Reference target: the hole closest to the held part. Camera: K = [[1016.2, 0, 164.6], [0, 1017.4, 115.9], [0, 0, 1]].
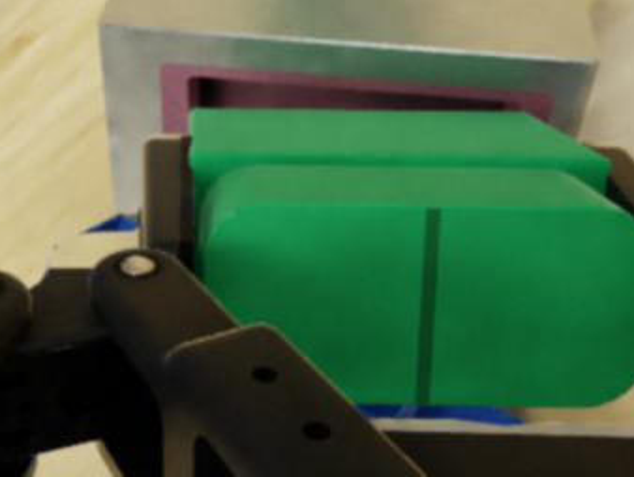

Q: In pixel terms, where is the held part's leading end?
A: (355,191)

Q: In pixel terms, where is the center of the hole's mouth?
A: (343,151)

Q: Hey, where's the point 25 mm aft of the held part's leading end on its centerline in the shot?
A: (380,231)

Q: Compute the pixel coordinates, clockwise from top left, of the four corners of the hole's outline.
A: (187,75), (521,102), (492,222), (190,193)

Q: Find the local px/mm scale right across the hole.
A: 5.0

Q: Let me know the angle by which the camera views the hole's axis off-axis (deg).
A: 41

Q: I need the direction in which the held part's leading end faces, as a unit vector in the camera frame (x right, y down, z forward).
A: [0.02, -0.19, 0.98]

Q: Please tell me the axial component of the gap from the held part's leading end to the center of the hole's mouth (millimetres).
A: 16.2

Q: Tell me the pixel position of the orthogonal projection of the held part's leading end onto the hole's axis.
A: (340,207)

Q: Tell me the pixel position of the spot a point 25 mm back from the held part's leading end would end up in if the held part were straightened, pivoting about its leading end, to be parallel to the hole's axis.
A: (350,292)

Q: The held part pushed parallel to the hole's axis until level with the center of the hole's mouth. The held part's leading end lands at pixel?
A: (358,135)

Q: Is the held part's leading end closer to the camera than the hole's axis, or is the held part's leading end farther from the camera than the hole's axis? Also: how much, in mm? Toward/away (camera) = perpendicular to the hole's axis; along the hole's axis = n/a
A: 4.3 mm closer

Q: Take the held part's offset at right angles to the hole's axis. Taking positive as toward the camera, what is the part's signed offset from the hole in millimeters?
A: +4.3 mm

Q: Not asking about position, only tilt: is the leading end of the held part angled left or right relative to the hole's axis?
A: Left

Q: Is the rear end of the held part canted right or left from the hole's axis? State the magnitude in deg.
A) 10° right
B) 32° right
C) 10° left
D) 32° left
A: A

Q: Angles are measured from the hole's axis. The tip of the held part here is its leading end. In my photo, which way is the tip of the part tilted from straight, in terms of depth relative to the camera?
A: Away from the camera
